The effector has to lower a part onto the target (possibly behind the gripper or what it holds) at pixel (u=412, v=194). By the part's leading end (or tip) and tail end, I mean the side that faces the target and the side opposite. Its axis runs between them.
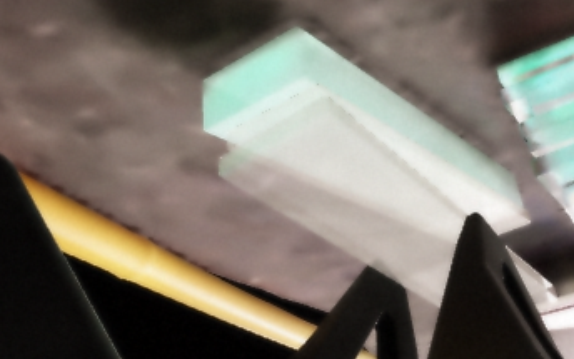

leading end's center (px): (420, 234)
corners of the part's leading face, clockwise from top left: (217, 157), (326, 93), (554, 285), (476, 318)
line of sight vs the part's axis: 59 degrees
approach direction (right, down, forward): [-0.17, -0.84, 0.51]

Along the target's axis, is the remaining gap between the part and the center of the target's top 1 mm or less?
no
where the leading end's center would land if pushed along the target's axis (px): (410, 182)

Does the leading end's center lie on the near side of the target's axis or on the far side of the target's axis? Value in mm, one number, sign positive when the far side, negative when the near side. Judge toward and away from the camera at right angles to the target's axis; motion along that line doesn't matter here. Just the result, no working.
-8.8

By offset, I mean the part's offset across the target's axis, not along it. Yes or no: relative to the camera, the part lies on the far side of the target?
No

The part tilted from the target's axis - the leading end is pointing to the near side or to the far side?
far side

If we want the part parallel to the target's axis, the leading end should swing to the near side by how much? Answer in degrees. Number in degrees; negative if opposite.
12

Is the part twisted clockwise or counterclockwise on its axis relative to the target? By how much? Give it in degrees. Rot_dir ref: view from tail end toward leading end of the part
1 degree clockwise
